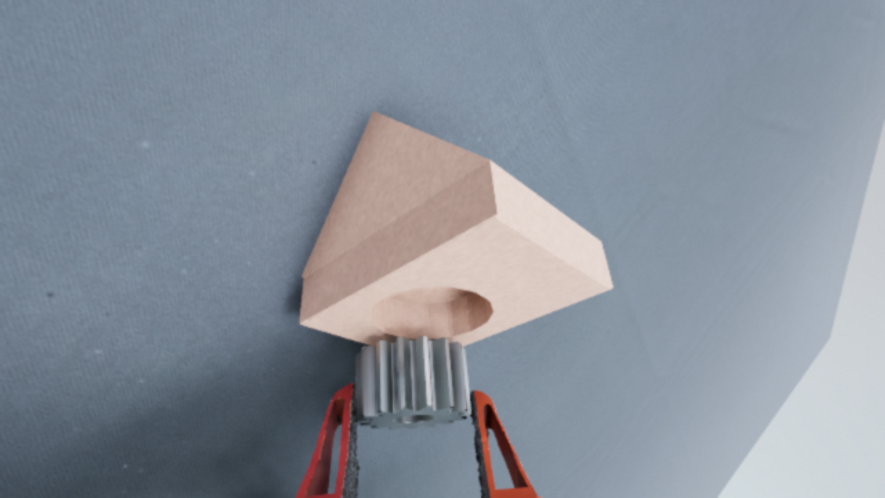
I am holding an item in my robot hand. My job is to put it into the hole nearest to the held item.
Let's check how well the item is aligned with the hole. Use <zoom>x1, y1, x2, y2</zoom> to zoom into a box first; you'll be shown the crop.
<zoom>310, 200, 540, 430</zoom>
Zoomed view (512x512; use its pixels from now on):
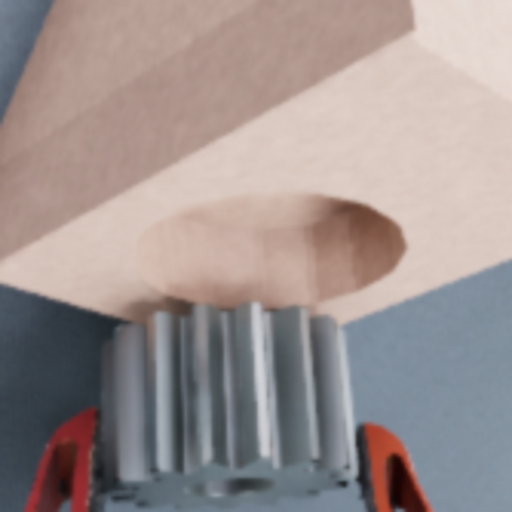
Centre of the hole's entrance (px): (269, 256)
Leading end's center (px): (224, 340)
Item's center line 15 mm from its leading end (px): (228, 426)
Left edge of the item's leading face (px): (103, 348)
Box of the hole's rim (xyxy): [131, 192, 407, 308]
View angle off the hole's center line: 66°
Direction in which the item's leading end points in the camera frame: [-0.08, -0.88, 0.47]
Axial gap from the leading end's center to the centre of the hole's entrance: 2.6 mm
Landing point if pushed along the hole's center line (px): (224, 326)
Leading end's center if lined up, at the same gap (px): (270, 271)
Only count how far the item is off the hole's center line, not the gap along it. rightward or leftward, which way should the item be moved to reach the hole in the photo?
rightward
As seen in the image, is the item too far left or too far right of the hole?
Too far left
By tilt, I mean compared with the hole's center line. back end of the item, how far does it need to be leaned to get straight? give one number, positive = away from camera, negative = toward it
-3°
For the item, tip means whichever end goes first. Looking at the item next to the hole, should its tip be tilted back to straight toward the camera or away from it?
Its tip should be tilted back away from the camera.
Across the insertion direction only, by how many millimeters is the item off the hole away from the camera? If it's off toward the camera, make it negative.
+28.8 mm
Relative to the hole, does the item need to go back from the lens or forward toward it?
Forward toward the lens, 28.8 mm.
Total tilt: 4°
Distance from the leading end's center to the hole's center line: 29.8 mm
